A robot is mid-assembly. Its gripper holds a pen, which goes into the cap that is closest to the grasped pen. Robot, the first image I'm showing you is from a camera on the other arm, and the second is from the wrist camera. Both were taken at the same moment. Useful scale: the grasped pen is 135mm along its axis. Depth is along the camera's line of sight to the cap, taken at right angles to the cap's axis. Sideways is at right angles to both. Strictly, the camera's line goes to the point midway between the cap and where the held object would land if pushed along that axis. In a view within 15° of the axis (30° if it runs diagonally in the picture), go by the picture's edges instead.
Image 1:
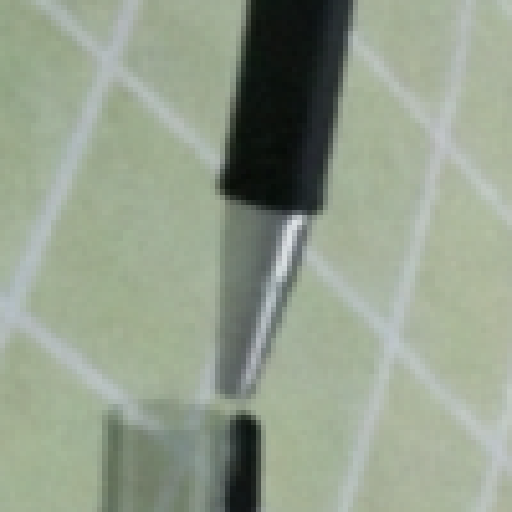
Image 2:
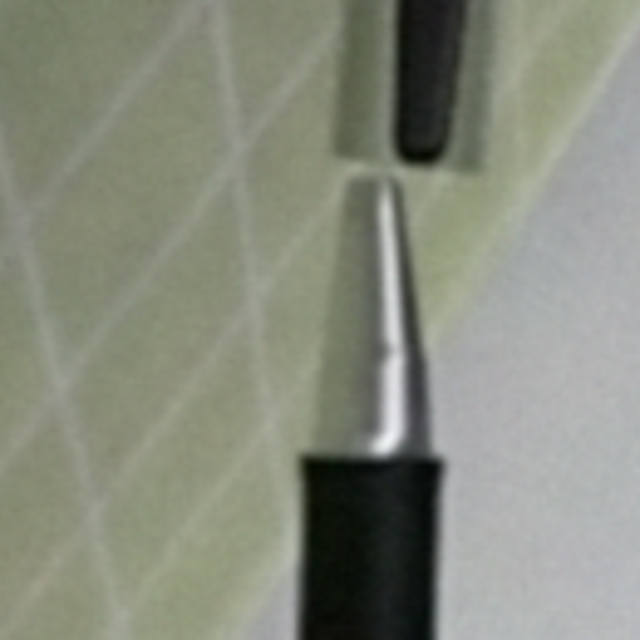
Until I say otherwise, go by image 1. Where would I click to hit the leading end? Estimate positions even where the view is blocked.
(232, 395)
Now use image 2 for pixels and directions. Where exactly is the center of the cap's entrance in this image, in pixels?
(407, 166)
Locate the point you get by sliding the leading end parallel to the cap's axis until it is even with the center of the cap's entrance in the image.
(374, 163)
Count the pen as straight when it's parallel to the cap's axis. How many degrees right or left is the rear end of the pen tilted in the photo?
6° right.
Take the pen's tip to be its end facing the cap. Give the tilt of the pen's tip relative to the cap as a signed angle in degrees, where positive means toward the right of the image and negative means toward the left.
-6°
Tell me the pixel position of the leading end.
(372, 177)
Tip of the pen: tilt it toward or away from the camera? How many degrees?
Toward, 6°
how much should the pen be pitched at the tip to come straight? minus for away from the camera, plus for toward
+6°
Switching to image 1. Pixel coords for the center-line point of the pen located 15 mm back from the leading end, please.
(269, 206)
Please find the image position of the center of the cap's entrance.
(167, 415)
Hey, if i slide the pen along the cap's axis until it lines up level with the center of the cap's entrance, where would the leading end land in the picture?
(231, 404)
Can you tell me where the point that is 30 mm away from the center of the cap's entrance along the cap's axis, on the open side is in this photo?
(177, 11)
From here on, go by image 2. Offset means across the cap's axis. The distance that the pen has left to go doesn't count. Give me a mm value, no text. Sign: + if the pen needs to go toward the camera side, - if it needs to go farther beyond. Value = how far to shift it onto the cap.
-6.8
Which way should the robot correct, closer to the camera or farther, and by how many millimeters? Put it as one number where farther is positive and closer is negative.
+6.8 mm
